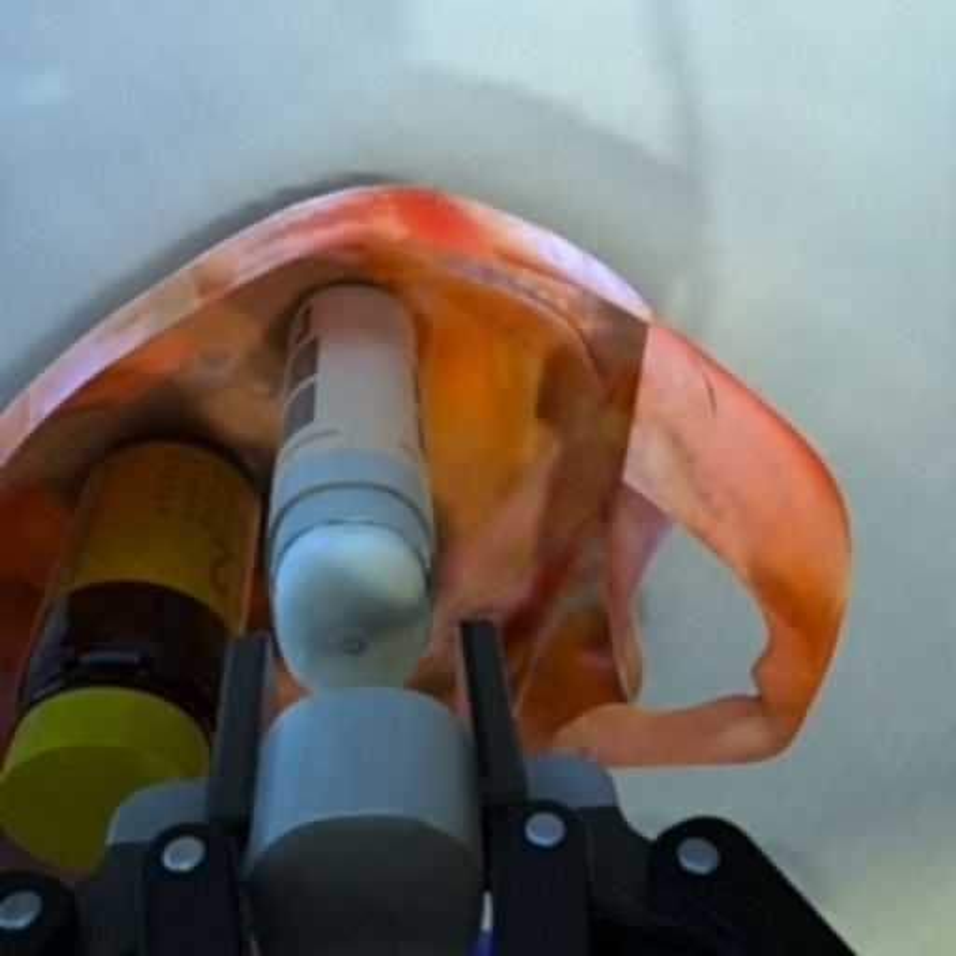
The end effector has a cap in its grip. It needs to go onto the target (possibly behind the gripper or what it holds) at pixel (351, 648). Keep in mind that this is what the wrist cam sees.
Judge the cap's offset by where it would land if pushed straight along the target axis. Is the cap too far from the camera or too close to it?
Too close to the camera, by 2 mm.
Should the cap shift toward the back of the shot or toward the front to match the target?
Toward the back
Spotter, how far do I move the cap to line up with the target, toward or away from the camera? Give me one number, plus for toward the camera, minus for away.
-2 mm
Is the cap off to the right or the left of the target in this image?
The right
